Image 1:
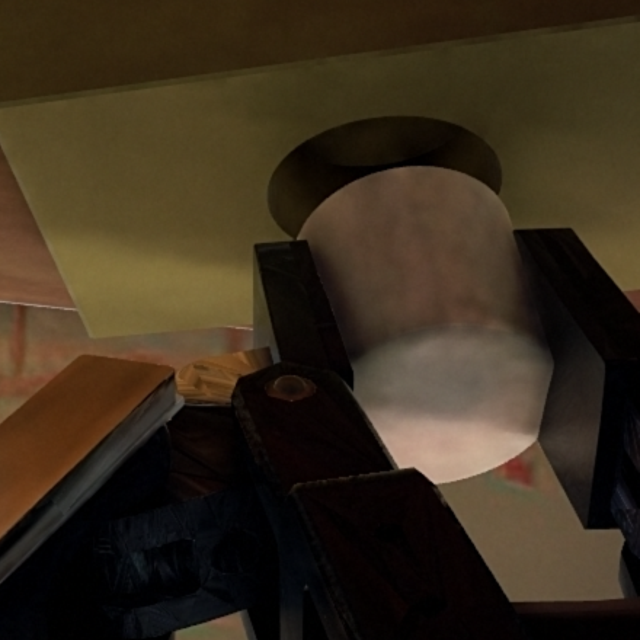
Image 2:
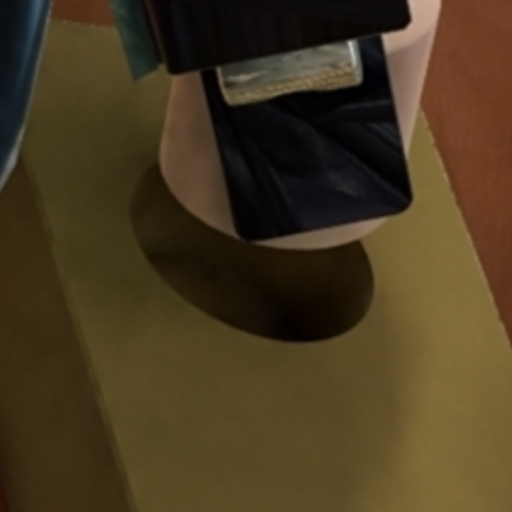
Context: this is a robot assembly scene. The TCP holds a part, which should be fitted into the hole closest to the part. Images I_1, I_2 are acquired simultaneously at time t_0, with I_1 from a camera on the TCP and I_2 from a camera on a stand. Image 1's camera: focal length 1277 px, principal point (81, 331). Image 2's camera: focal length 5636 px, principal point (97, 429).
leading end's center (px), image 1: (400, 249)
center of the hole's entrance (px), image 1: (382, 191)
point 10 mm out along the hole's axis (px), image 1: (387, 249)
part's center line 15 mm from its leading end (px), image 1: (419, 327)
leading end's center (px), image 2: (278, 174)
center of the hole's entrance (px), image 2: (252, 245)
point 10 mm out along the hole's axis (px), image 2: (283, 186)
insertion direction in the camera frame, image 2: [-0.36, 0.68, 0.64]
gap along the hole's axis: 10 mm
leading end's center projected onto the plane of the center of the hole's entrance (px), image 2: (245, 235)
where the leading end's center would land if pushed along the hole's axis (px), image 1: (394, 188)
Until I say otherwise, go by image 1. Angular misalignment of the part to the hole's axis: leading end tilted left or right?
left
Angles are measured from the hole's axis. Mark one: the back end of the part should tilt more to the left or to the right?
left
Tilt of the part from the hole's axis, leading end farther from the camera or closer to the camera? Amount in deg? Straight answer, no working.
12° farther
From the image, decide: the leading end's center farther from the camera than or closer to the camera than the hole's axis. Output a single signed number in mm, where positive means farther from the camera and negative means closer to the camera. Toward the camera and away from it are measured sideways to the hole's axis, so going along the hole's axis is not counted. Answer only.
0
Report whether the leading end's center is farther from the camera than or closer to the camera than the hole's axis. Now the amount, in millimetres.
0 mm
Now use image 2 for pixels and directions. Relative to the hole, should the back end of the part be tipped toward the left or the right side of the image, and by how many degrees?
Toward the right side, 13 degrees
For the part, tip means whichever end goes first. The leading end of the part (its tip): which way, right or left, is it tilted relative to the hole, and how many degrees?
Right, 13°
